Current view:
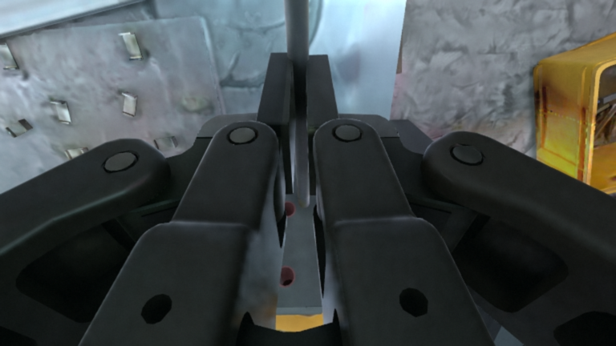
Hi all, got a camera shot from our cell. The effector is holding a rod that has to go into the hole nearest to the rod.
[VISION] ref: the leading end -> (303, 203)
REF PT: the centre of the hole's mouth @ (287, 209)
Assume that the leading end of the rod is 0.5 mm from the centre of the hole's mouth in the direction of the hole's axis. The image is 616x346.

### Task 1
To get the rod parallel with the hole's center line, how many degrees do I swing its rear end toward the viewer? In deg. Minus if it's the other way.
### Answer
1
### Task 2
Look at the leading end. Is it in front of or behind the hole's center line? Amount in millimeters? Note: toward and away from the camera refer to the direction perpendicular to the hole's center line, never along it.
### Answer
behind, 2 mm
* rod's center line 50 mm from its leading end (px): (301, 145)
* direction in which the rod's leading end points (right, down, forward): [0.01, 0.56, 0.83]
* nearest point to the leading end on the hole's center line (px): (286, 208)
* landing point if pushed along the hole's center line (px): (304, 203)
